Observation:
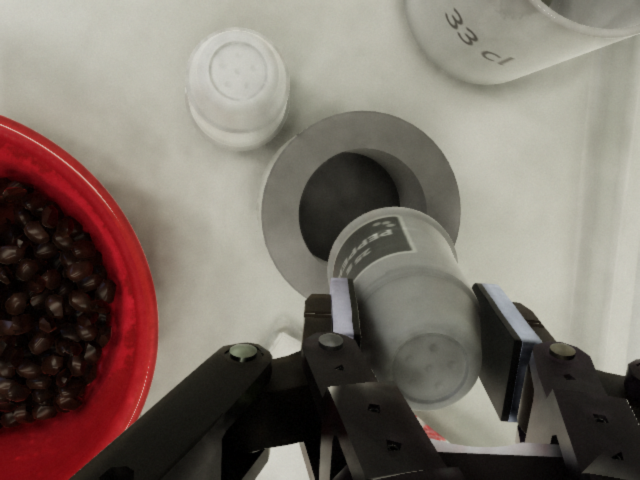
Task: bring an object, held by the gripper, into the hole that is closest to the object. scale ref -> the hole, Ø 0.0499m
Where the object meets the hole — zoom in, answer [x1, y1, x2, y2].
[170, 80, 530, 440]
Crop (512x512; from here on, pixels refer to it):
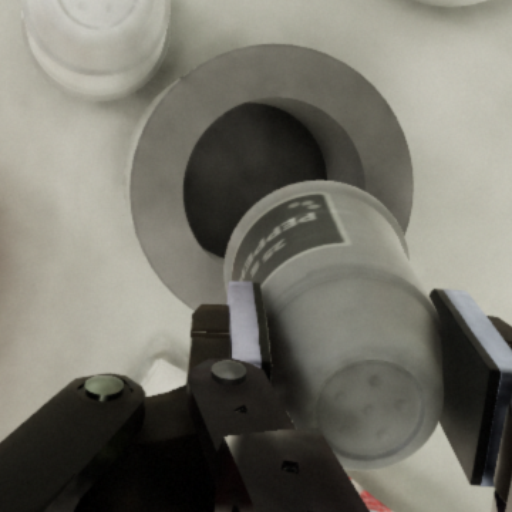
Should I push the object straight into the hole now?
Not yet. Swing the object's rear end 7.5° to the right and 10.4° toward the top of the picture, pivoting on its leading end. Shift the object 7 mm to the left and 19 mm toward the top of the picture. Then slide it straight in.
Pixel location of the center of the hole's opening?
(275, 191)
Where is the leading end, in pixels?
(315, 268)
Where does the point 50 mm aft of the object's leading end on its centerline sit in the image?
(348, 355)
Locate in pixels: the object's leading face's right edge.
(407, 270)
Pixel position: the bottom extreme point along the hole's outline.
(274, 283)
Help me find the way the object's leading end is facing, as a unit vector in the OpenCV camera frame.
[-0.01, -0.29, 0.96]
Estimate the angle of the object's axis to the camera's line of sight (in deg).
21.1°
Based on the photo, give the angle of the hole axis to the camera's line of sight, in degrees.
13.1°
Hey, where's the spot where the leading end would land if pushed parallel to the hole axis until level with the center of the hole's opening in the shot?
(301, 260)
